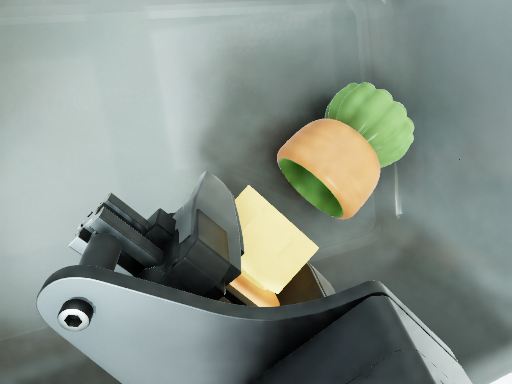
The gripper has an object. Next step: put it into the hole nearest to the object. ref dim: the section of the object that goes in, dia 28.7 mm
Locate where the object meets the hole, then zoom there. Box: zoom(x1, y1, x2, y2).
zoom(230, 40, 440, 250)
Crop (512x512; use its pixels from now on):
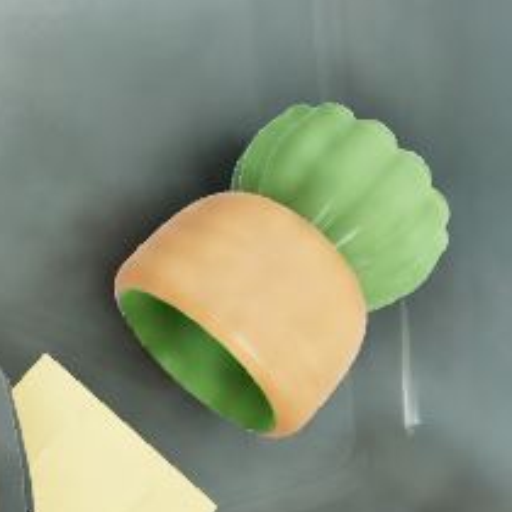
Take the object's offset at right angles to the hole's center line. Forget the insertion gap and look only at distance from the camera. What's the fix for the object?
Move it away from the camera.
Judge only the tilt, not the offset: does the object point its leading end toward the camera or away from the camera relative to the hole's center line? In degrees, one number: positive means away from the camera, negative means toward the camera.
-11
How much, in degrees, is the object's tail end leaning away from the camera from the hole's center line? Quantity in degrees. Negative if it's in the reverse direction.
+11
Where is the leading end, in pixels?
(131, 428)
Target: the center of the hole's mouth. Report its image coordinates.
(195, 361)
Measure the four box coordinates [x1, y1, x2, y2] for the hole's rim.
[120, 290, 275, 430]
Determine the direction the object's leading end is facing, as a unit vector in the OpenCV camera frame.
[0.66, -0.75, 0.00]
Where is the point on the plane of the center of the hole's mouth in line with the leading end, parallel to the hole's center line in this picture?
(220, 331)
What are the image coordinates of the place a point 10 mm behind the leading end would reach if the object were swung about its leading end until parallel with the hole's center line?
(79, 484)
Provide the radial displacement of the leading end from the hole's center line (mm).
18.3 mm
